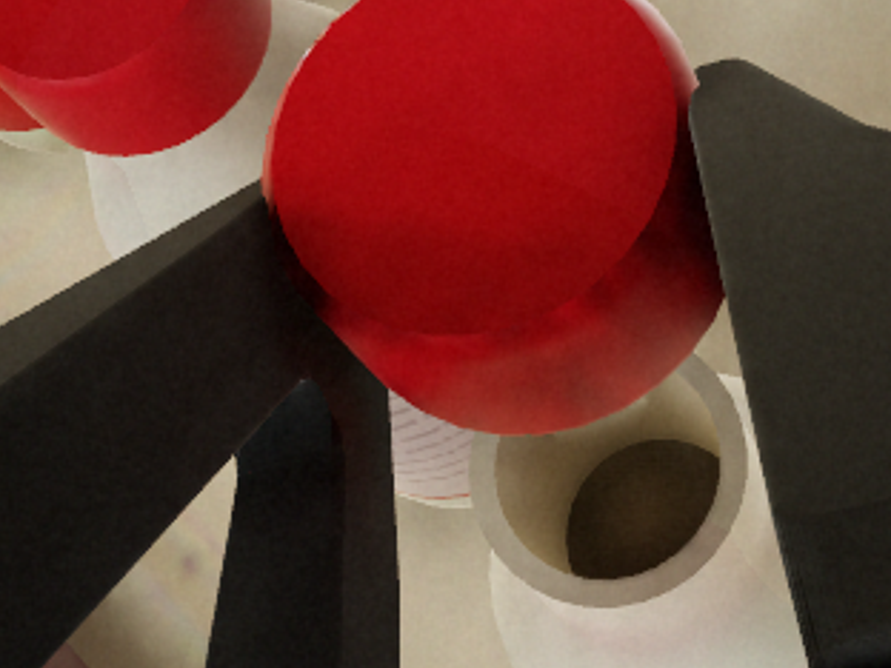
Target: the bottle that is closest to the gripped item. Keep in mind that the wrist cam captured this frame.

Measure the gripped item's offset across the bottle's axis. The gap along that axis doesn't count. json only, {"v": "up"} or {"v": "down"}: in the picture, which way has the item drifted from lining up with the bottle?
{"v": "up"}
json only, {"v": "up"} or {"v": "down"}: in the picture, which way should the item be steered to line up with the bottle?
{"v": "down"}
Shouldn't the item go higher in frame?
No
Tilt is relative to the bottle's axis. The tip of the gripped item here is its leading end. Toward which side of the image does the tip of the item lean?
Right
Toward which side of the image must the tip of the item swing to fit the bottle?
Left
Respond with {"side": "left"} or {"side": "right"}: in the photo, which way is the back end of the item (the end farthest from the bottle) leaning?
{"side": "left"}
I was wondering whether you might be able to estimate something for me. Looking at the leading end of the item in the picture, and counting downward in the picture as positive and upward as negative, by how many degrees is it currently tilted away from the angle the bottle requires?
+2°
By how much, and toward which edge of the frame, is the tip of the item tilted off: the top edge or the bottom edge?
2° toward the bottom edge
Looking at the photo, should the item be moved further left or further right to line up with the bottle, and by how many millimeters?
Further left, 1.0 mm
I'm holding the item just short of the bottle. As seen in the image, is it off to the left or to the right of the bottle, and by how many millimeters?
To the right, 1.0 mm
